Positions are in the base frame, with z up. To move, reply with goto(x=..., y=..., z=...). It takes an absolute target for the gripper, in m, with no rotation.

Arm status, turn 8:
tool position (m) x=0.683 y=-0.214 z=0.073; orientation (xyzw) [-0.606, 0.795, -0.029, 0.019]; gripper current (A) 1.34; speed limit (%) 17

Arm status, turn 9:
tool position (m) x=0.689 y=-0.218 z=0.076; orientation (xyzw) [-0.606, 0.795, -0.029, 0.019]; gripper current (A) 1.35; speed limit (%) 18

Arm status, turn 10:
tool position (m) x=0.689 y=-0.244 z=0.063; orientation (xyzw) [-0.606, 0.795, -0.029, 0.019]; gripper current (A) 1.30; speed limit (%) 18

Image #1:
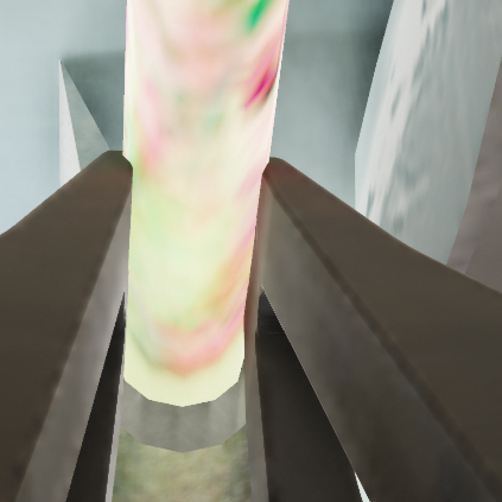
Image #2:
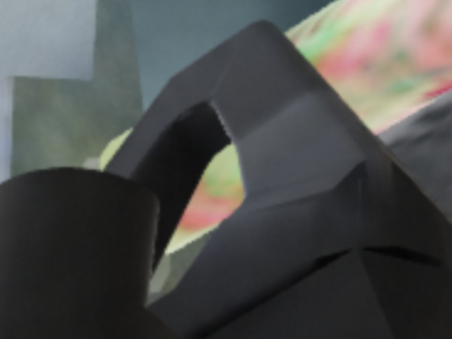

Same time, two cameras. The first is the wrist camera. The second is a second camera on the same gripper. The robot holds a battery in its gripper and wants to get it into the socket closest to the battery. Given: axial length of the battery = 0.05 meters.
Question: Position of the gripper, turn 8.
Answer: x=0.683 y=-0.214 z=0.073
